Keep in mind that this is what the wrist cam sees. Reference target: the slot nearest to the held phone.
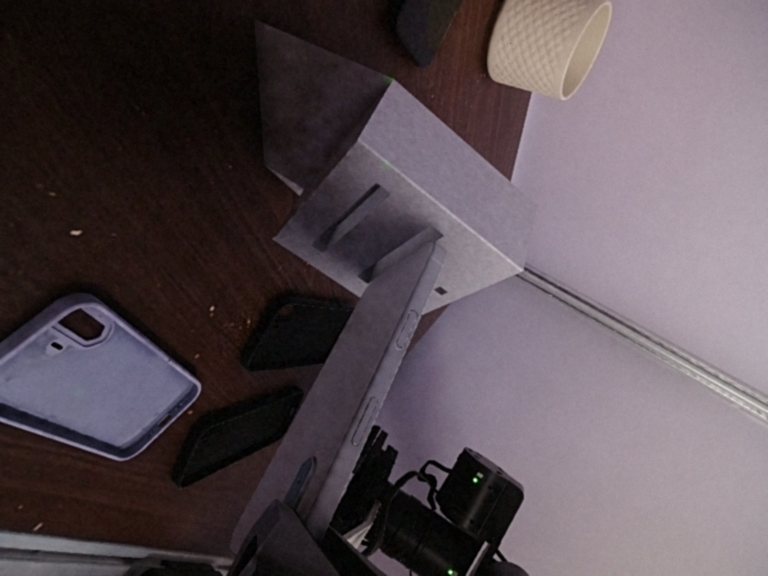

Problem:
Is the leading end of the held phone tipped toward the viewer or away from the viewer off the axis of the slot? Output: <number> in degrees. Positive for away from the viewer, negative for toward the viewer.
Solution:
0
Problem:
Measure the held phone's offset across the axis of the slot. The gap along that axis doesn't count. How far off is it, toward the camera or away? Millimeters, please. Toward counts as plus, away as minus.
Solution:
+3.6 mm
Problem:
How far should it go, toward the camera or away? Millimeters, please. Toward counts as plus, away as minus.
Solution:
-3.6 mm
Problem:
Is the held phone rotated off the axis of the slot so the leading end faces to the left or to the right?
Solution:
Right
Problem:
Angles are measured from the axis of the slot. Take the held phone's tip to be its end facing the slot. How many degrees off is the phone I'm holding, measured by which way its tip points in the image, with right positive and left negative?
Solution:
4°
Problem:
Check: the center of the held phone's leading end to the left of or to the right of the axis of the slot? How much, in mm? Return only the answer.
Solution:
6.5 mm right
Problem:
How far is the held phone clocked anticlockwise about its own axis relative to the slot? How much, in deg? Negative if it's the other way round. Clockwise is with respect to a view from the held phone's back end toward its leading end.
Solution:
2
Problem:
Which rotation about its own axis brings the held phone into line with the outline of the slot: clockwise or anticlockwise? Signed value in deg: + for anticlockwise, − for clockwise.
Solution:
-2
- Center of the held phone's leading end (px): (406, 263)
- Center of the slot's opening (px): (395, 258)
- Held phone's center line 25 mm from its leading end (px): (388, 300)
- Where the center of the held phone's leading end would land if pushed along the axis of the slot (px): (408, 259)
